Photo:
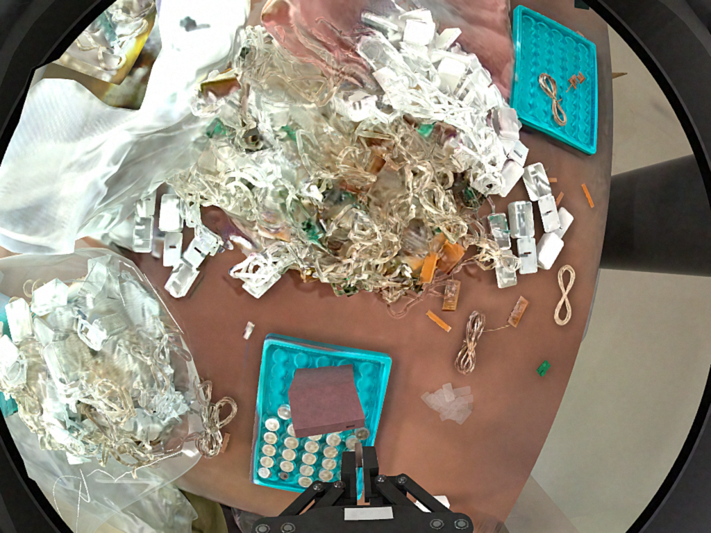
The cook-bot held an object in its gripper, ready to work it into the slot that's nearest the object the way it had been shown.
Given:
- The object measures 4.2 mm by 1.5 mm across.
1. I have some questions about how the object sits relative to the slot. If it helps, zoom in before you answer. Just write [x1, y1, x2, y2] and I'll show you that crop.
[320, 420, 420, 520]
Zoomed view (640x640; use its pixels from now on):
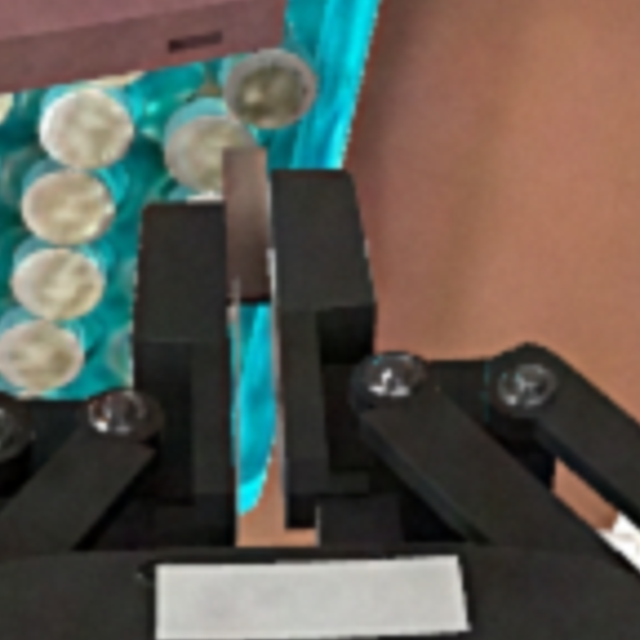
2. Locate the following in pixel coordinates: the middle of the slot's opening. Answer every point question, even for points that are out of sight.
(194, 42)
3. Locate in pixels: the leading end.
(243, 152)
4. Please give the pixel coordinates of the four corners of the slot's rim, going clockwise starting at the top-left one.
(167, 40), (222, 30), (221, 43), (167, 53)
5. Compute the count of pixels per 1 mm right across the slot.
11.2
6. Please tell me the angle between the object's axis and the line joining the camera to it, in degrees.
38°
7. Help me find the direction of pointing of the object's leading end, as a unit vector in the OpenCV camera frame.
[-0.02, -0.16, 0.99]
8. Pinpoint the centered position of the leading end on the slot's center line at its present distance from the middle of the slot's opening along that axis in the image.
(206, 82)
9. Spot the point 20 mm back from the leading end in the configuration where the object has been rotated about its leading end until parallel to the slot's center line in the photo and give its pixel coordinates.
(298, 334)
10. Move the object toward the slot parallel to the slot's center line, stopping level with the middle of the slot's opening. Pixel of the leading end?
(231, 114)
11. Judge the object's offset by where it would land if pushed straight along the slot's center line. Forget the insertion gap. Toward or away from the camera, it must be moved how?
Toward the camera
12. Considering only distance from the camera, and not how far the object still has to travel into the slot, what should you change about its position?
Move it closer to the camera
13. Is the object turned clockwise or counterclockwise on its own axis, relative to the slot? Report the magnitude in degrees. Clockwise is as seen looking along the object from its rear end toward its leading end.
Unclear from this view: somewhere between 6° clockwise and 39° counterclockwise. I'd look again from closer, or from another side.
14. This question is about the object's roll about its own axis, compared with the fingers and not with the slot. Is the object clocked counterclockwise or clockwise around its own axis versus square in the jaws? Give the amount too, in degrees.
Can't tell exactly from this view: somewhere between 9° clockwise and 36° counterclockwise. A closer look or another angle would help.
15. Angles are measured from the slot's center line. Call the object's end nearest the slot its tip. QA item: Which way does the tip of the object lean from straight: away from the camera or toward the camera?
The tip leans 25° away from the camera.
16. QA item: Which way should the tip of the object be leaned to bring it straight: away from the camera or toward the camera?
The tip should be leaned 25° toward the camera.
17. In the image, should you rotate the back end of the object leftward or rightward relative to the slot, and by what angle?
Rightward, 9°
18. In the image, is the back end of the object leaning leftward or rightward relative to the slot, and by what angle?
Leftward, 9°
